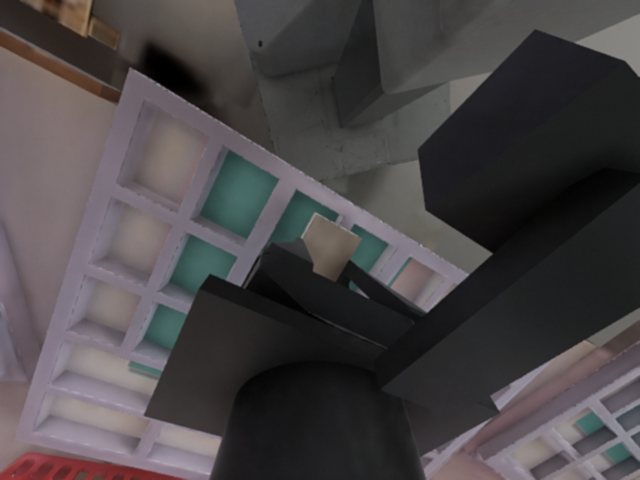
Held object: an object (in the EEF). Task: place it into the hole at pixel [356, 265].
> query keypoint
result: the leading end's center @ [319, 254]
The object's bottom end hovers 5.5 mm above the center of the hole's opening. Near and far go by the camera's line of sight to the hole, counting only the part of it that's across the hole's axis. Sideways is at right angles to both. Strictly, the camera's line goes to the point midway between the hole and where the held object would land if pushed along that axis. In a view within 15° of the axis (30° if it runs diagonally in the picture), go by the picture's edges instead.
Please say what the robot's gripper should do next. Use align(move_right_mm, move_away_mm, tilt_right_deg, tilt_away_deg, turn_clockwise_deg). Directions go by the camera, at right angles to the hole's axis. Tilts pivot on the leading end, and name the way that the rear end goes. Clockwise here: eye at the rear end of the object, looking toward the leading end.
align(23.6, 22.0, -5, 3, 1)
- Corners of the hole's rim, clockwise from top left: [354, 223], [397, 248], [357, 302], [316, 282]
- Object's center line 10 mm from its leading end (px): [321, 259]
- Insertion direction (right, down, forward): [-0.07, -0.32, 0.94]
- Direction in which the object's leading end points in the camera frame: [-0.14, -0.24, 0.96]
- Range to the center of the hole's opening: 18.4 cm
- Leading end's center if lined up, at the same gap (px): [357, 268]
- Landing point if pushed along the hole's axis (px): [318, 252]
